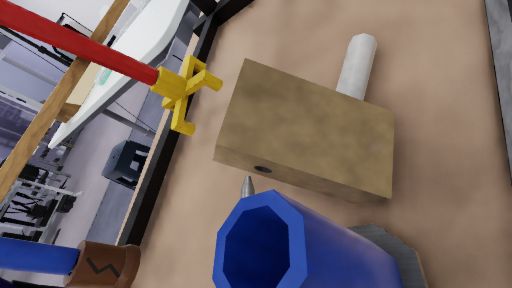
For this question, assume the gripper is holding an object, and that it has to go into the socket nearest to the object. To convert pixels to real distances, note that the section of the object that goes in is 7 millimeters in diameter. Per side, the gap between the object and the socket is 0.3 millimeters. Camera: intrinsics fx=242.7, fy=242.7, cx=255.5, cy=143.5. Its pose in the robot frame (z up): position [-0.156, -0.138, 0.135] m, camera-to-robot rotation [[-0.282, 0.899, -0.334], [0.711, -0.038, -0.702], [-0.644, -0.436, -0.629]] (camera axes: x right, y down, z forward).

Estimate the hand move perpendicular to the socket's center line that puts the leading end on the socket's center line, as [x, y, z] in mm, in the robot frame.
[-0.5, 10.2, 1.2]
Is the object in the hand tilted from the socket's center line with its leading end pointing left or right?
left
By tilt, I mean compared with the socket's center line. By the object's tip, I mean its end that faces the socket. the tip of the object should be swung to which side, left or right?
right
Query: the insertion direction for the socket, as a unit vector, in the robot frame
[-1.00, -0.05, 0.00]
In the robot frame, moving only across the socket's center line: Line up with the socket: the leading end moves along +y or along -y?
+y
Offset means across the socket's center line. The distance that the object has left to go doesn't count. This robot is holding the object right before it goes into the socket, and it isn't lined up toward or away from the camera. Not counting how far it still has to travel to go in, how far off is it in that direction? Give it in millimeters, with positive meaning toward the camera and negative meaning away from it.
-8.1 mm
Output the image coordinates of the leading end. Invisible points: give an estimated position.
(248, 176)
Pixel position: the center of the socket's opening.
(262, 169)
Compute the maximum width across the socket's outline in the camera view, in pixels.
16 px
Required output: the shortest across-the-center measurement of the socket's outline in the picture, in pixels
4 px
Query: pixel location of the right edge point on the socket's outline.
(270, 171)
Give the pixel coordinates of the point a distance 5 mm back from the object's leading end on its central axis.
(247, 186)
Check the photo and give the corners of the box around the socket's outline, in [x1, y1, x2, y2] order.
[255, 166, 270, 172]
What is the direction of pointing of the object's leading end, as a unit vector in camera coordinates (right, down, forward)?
[0.01, -0.95, 0.32]
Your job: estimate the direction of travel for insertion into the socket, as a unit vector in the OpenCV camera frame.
[0.24, -0.90, 0.37]
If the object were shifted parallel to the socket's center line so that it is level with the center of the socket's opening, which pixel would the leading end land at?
(249, 170)
